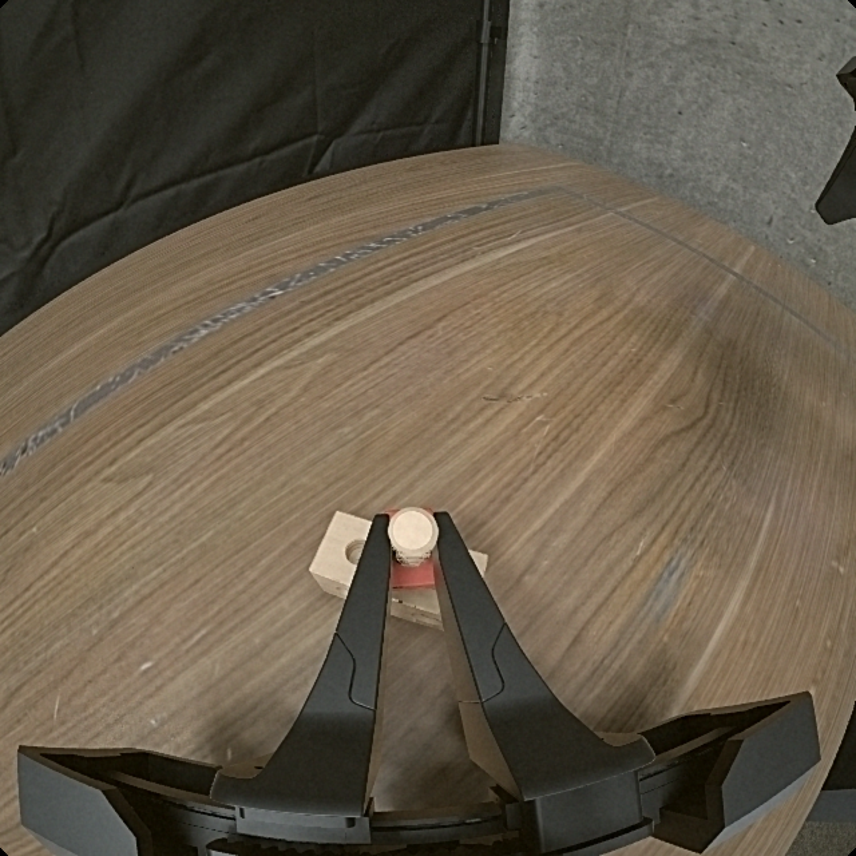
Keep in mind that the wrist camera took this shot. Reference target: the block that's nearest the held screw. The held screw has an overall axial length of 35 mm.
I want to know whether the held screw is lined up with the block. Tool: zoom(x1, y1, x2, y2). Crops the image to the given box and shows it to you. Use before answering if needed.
zoom(260, 360, 570, 670)
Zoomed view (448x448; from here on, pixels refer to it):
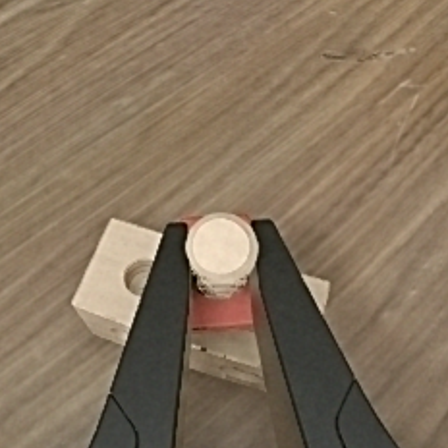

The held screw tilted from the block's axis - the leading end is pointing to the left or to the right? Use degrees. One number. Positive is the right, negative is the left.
-2

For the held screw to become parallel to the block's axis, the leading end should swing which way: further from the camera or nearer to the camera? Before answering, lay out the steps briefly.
Leading end at (216, 280)
30 mm back along its center line: (221, 250)
If it were straight, that would be at (214, 219)
The difference has a component of 30.3 px nearer to the camera
At about 5.04 px/mm, that's 30.3 / 5.04 = 6.0 mm
Its top leans asin(6.0 / 30) = 12° that way, so its leading end points further from the camera
Answer: Nearer

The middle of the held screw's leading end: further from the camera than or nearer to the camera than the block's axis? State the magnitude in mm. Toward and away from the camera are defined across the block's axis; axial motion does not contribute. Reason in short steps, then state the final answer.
Leading end at (216, 280), block at (200, 295)
Gap along the axis ≈ 12.8 mm
Pushed straight on, it lands at (217, 299)
Its miss has a component of 5.4 px nearer to the camera
Scale that way ≈ 3.81 px/mm
Offset = 5.4 / 3.81 = 1.4 mm
Answer: 1.4 mm nearer
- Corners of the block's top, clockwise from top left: (110, 214), (332, 280), (305, 380), (69, 303)
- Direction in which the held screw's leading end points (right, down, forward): [-0.07, 0.46, 0.88]
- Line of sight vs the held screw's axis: 10 deg
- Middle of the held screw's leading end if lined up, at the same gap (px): (198, 276)
